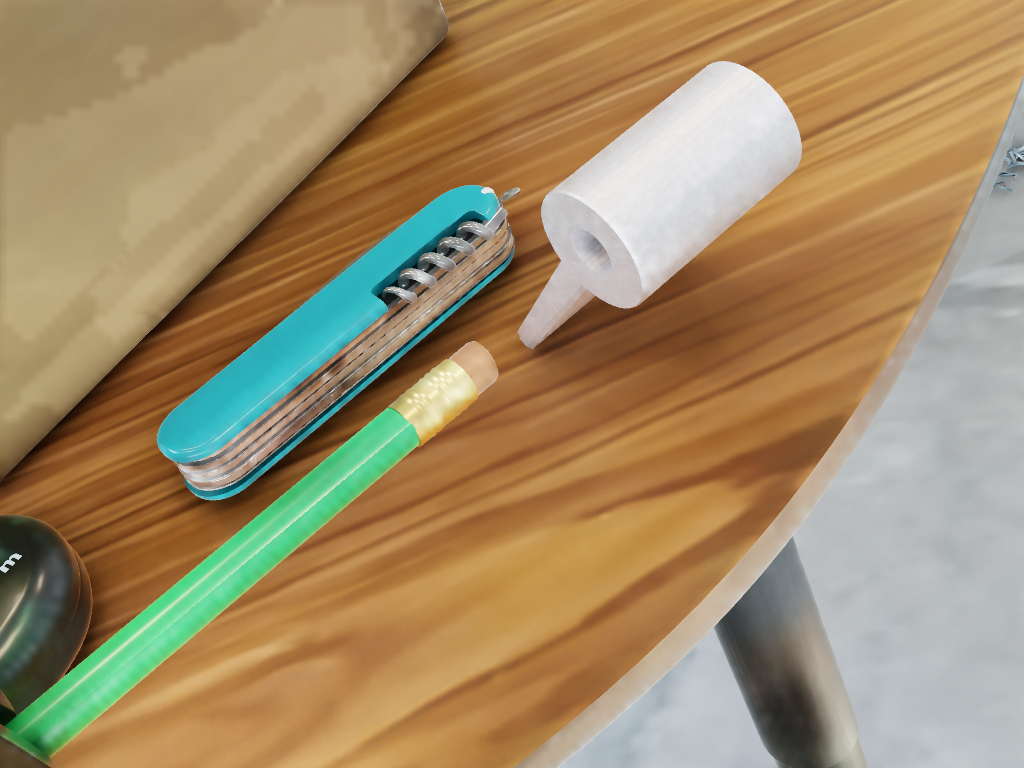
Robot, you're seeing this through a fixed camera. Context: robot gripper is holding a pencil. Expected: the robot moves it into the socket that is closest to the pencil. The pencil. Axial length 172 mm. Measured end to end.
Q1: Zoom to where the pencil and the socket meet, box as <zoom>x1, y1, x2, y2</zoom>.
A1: <zoom>290, 140, 660, 510</zoom>
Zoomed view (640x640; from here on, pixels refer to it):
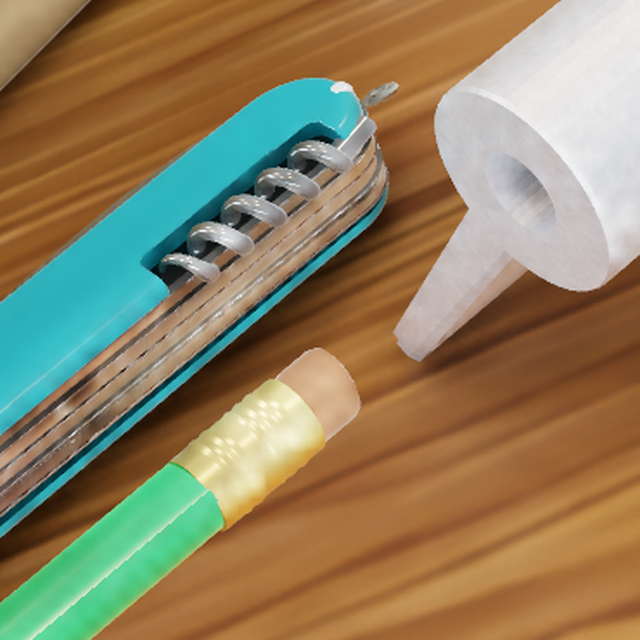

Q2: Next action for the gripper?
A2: Move the pencil 0.3 cm toward the top of the picture and 0.3 cm toward the viewer. Then push it straight in.

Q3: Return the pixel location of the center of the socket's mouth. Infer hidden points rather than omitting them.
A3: [520, 193]

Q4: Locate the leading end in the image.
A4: [341, 375]

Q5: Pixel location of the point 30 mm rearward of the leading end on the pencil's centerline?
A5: [113, 567]

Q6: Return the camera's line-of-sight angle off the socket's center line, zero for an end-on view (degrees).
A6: 65°

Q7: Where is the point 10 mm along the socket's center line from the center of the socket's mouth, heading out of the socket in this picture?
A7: [450, 251]

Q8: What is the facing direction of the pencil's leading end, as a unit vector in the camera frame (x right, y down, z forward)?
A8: [0.72, -0.62, 0.32]

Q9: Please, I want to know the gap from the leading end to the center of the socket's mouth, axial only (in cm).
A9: 2.7 cm

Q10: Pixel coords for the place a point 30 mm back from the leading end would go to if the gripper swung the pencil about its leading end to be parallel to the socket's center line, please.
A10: [113, 565]

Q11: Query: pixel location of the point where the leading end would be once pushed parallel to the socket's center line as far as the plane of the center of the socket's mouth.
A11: [527, 219]
